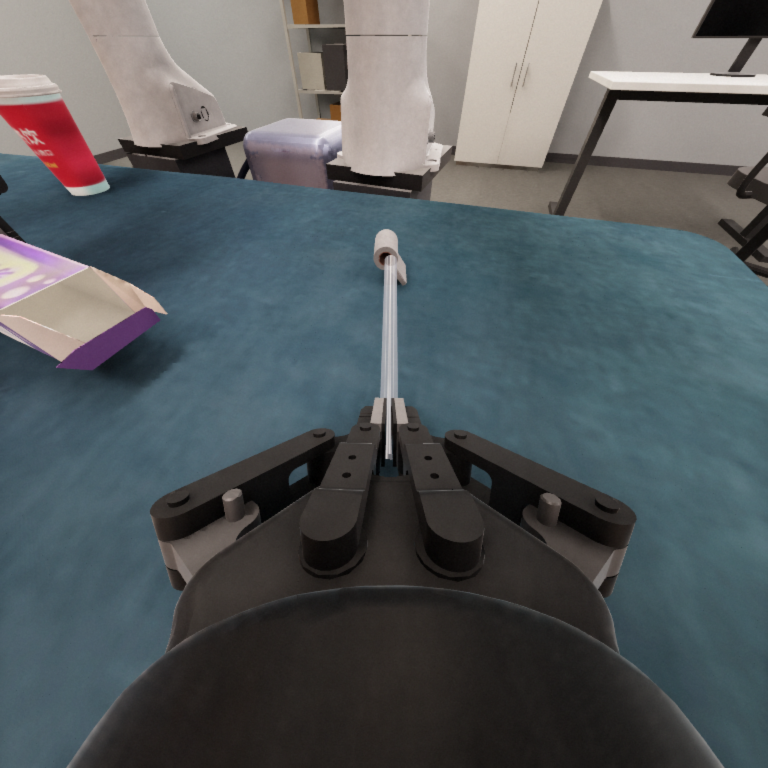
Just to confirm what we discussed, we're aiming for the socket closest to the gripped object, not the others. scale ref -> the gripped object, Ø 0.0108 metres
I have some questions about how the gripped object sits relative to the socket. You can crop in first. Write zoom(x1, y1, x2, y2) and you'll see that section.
zoom(340, 220, 440, 320)
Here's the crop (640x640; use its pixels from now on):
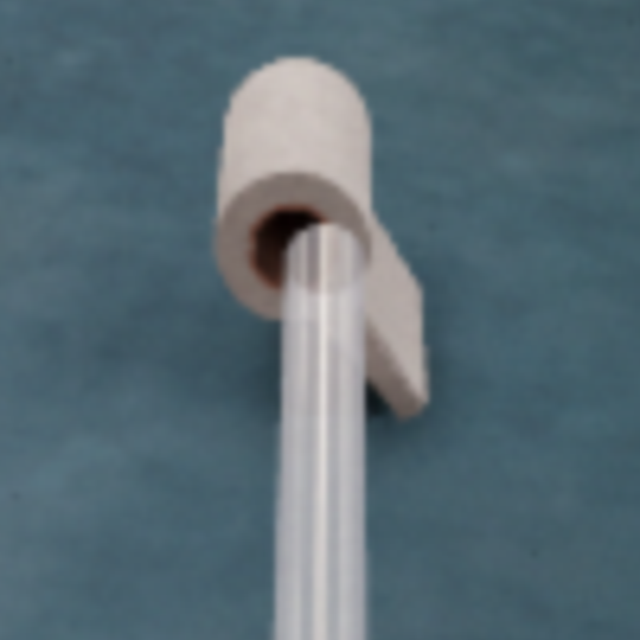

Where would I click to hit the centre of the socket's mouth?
(292, 249)

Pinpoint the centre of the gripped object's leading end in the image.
(324, 260)

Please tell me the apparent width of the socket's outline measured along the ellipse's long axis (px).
81

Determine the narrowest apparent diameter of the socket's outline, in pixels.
79

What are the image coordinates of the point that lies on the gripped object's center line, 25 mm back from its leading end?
(323, 371)

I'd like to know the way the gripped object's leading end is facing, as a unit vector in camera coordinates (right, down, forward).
[0.02, -0.84, 0.55]

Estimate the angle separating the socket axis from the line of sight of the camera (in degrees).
27

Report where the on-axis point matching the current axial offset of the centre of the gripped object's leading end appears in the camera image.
(292, 257)

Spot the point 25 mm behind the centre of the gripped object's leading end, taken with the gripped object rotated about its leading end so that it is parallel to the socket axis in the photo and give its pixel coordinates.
(323, 355)

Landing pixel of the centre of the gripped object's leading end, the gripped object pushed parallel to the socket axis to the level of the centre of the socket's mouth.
(324, 251)

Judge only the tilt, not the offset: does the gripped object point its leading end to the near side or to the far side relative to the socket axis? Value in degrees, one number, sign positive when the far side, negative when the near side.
-5

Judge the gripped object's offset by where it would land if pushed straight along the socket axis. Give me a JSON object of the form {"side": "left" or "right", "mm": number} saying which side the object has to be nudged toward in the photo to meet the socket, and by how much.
{"side": "left", "mm": 4.6}

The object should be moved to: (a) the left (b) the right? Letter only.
a
